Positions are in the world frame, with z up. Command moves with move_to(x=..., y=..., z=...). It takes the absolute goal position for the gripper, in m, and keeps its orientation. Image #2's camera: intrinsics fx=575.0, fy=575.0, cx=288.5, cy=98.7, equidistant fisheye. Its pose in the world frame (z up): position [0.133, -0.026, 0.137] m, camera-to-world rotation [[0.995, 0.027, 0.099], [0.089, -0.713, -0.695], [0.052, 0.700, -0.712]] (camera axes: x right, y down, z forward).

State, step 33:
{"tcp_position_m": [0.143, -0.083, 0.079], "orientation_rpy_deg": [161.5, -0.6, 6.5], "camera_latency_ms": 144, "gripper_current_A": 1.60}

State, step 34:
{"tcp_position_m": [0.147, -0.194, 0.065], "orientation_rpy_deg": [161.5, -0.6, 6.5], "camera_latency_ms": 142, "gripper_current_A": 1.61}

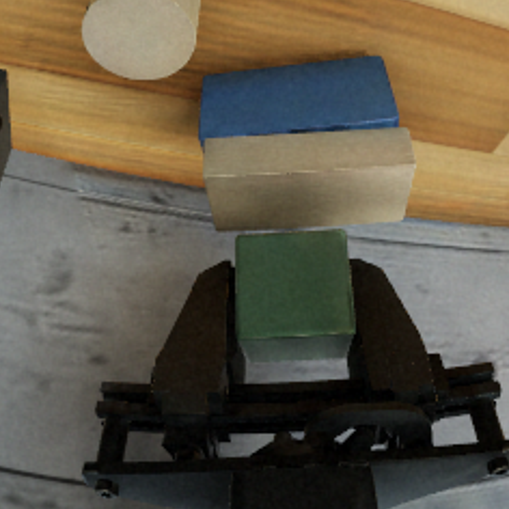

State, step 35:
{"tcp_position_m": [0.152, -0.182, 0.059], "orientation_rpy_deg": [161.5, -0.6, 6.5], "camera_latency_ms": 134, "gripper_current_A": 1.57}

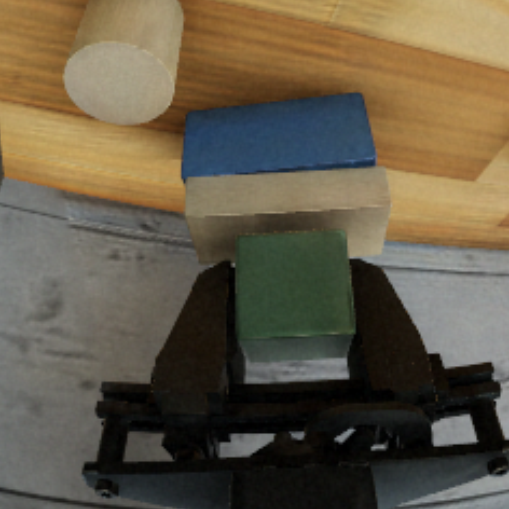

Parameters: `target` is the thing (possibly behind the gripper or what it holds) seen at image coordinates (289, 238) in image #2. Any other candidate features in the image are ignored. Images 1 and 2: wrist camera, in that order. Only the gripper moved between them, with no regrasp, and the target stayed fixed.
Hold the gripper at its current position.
move_to(x=0.152, y=-0.182, z=0.059)

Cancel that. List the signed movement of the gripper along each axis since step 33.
[0.009, -0.099, -0.020]
